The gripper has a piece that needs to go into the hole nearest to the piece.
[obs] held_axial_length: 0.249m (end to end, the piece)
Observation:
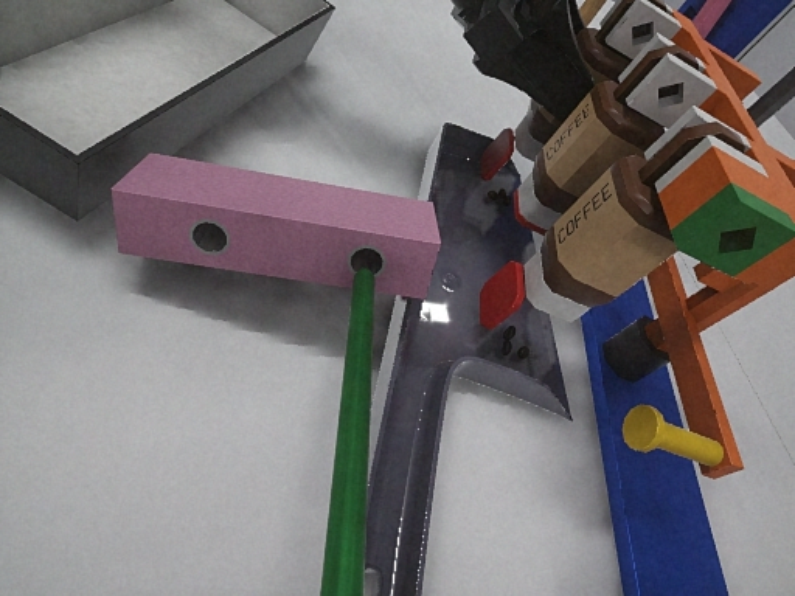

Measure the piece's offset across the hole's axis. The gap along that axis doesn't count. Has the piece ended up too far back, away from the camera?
Yes
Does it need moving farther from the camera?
No.
